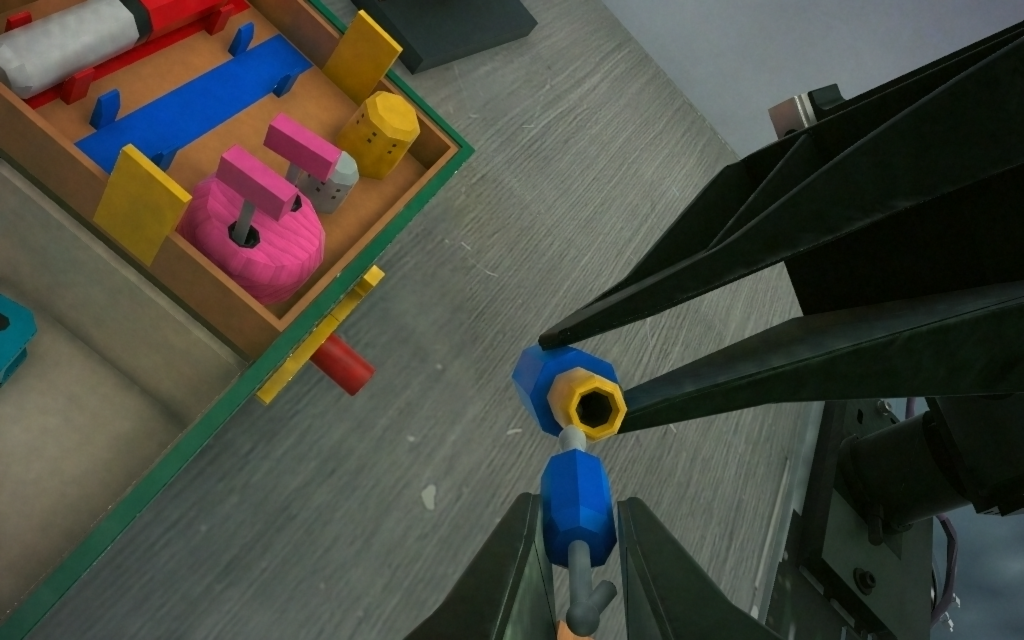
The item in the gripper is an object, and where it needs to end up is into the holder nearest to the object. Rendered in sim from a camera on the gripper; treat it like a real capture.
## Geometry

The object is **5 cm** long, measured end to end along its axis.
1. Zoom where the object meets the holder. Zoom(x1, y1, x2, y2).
zoom(440, 320, 640, 520)
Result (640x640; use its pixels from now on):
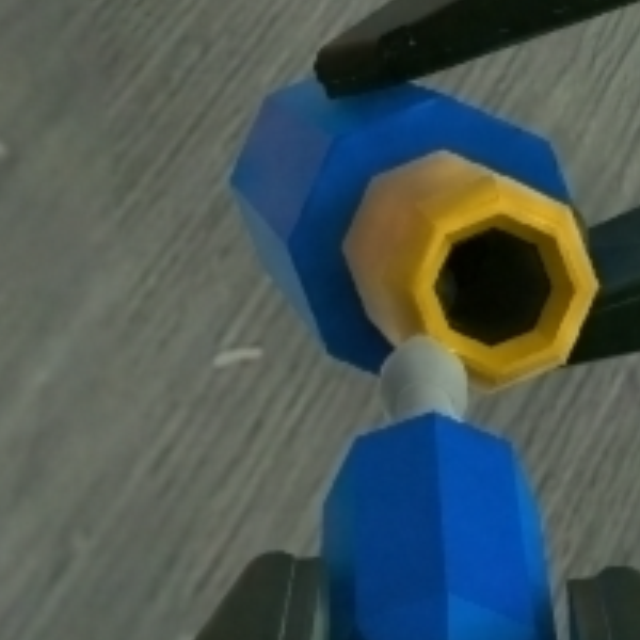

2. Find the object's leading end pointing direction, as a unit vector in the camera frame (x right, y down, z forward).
[0.05, -0.28, 0.96]

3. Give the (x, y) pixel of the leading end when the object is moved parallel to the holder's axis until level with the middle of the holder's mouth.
(417, 343)

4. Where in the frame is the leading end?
(420, 348)

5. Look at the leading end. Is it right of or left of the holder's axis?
left

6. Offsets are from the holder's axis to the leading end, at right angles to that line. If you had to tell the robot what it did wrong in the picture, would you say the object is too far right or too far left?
I'd say it's too far left.

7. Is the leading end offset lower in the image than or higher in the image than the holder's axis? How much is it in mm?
lower, 2.8 mm

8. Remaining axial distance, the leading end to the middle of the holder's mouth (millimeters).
Unclear when looking along the axis: probably 0 to 7 mm. A side view would settle it.

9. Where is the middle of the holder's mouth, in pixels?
(498, 289)

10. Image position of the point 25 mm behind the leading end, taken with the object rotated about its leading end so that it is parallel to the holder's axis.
(507, 464)

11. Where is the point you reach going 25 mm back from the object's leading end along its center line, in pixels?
(435, 597)

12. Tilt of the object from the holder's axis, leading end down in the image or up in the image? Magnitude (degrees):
up, 14 degrees

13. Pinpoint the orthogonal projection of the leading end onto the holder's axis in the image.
(502, 293)

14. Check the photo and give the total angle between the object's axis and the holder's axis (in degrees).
15 degrees
